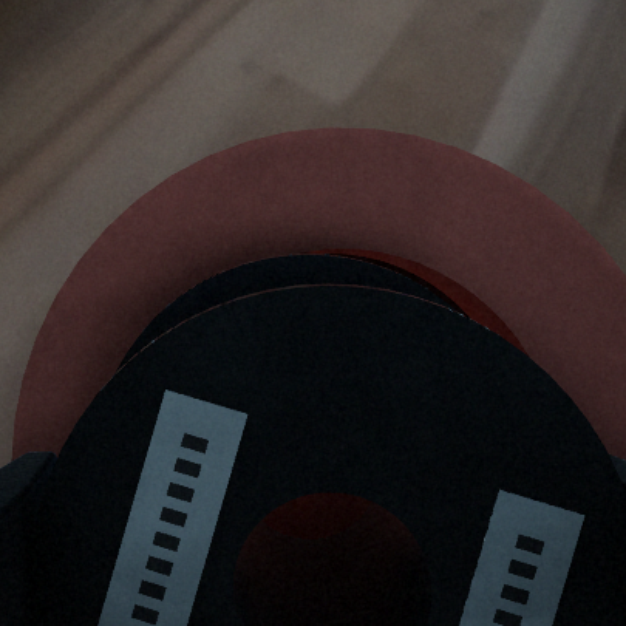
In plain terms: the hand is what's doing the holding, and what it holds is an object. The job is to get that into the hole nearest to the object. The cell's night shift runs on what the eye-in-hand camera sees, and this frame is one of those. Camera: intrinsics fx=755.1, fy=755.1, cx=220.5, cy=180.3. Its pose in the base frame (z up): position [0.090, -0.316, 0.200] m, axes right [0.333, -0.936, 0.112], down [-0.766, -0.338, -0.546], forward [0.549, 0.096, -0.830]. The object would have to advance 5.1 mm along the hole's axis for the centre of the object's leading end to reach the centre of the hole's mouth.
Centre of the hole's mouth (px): (346, 461)
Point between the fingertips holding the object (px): (316, 502)
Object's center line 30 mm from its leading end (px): (326, 562)
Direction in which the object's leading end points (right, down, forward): [0.04, -0.01, 1.00]
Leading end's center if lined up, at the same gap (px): (349, 468)
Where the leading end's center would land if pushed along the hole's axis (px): (306, 462)
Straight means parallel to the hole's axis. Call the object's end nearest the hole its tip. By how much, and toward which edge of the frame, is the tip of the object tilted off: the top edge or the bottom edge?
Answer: 8° toward the top edge
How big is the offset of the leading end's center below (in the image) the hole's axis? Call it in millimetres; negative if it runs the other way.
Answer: 0
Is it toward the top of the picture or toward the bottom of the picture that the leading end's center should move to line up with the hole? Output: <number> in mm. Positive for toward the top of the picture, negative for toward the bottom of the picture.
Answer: 0
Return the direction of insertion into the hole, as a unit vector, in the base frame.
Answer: [0.46, 0.00, -0.89]
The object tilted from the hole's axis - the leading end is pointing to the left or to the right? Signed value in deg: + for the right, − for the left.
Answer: -1
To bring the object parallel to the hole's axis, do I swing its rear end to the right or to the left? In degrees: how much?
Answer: Left, 1°
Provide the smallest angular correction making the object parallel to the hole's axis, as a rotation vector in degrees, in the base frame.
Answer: [-3, 7, -2]
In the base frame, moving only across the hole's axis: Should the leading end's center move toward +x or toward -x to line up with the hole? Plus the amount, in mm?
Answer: +x, 2 mm
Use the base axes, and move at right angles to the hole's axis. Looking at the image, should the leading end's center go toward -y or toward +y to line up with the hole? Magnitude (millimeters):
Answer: -y, 6 mm
